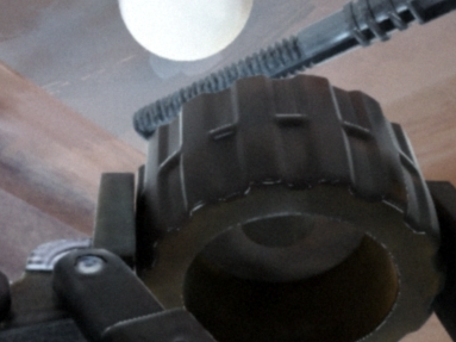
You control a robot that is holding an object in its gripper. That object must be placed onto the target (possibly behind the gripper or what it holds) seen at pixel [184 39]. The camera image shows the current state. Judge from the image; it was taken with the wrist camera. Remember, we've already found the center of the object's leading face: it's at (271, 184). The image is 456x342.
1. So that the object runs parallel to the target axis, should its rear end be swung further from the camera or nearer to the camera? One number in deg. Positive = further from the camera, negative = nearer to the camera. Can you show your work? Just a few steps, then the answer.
If it were straight, the object would be seen about 55° from end-on
It's seen about 41° from end-on
Its rear end leans 55 - 41 = 14° nearer to the camera, so its leading end points further from the camera
Answer: 14
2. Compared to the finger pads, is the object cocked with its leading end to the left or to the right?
right
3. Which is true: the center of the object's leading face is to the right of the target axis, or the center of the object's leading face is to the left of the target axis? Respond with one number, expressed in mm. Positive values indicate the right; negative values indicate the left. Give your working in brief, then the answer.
Leading end at (271, 184), target at (184, 39)
Gap along the axis ≈ 39.8 mm
Pushed straight on, it lands at (262, 59)
Its miss has a component of 77.0 px to the right
Scale that way ≈ 3.9 px/mm
Offset = 77.0 / 3.9 = 19.7 mm
Answer: 19.7
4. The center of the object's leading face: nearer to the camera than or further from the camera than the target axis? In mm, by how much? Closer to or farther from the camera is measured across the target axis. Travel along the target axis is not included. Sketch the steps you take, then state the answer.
Leading end at (271, 184), target at (184, 39)
Gap along the axis ≈ 39.8 mm
Pushed straight on, it lands at (262, 59)
Its miss has a component of 23.8 px further from the camera
Scale that way ≈ 2.76 px/mm
Offset = 23.8 / 2.76 = 8.6 mm
Answer: further, 8.6 mm
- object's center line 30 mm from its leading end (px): (287, 286)
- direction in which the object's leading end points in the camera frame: [0.08, -0.58, 0.81]
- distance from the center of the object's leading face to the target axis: 21.5 mm
